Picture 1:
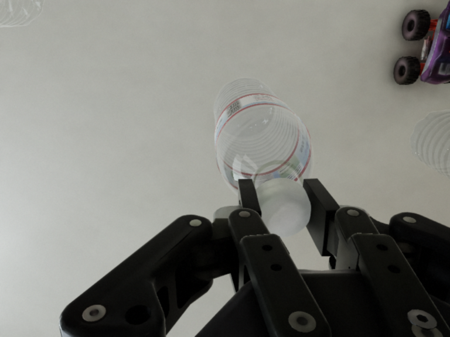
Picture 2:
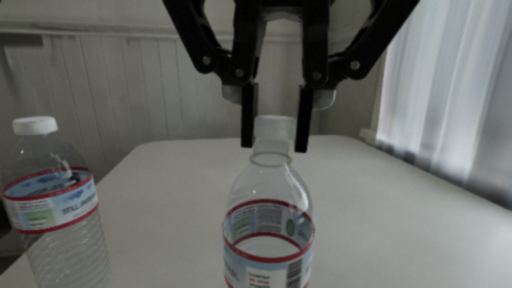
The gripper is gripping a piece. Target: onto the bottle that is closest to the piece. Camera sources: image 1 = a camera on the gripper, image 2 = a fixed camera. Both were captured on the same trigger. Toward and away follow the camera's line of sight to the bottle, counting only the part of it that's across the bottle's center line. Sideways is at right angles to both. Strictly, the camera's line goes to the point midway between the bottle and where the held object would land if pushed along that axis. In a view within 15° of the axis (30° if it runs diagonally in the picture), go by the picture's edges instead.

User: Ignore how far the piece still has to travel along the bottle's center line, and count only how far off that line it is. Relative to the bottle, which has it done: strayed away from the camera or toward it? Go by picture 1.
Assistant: away
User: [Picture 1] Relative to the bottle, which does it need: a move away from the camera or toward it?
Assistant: toward
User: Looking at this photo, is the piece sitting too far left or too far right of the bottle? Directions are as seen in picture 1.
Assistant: It's sitting too far left.
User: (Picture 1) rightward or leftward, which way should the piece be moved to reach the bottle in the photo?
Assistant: rightward
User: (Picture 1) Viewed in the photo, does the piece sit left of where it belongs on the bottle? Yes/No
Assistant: Yes
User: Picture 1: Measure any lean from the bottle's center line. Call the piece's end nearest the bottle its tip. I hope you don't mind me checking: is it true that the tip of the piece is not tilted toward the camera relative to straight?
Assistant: No
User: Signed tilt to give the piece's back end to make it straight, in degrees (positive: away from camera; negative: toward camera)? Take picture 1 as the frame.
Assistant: -4°
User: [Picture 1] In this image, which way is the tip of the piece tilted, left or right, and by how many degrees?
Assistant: Right, 3 degrees
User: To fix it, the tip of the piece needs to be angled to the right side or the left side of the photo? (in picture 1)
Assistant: It needs to be angled to the left side.
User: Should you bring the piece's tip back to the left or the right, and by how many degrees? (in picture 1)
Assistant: The left, 3°
